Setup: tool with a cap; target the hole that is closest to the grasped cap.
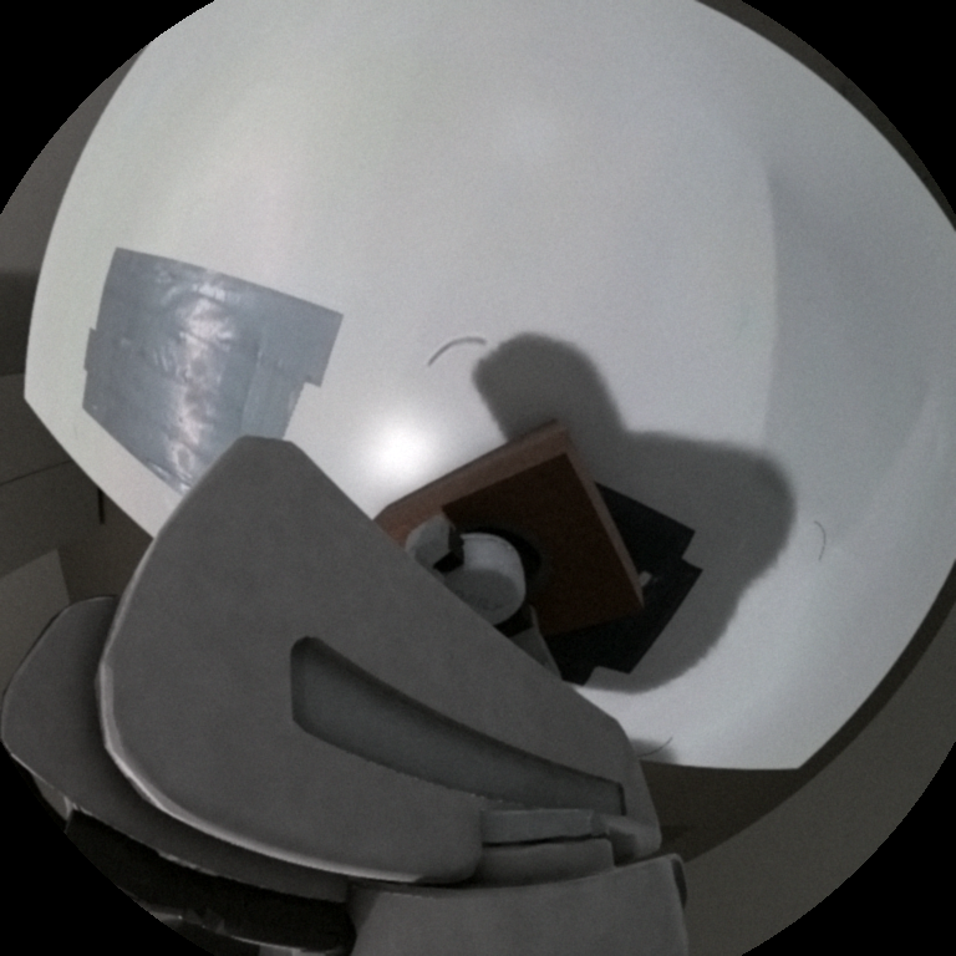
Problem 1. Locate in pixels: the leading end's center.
x=475, y=569
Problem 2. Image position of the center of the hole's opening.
x=494, y=565
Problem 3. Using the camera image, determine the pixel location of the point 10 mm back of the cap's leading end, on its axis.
x=477, y=585
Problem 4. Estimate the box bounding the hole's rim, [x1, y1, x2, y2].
[448, 527, 541, 597]
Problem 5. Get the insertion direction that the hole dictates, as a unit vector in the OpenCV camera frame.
[0.22, -0.50, 0.84]
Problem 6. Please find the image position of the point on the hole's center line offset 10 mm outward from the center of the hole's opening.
x=489, y=579
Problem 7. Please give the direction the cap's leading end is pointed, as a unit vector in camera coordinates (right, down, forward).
[-0.08, -0.45, 0.89]
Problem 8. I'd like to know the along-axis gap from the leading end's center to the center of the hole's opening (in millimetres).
13.5
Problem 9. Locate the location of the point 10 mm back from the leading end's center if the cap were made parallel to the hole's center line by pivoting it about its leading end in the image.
x=469, y=585
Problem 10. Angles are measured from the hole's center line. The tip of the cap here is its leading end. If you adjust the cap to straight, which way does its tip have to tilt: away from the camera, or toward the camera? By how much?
Toward the camera, 8 degrees
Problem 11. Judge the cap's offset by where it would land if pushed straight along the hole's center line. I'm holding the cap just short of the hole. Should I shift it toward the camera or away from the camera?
I should shift it away from the camera.
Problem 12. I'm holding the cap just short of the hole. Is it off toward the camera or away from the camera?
It's off toward the camera.
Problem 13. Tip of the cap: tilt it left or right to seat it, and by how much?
Right by 16°
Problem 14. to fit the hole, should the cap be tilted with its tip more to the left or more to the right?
right
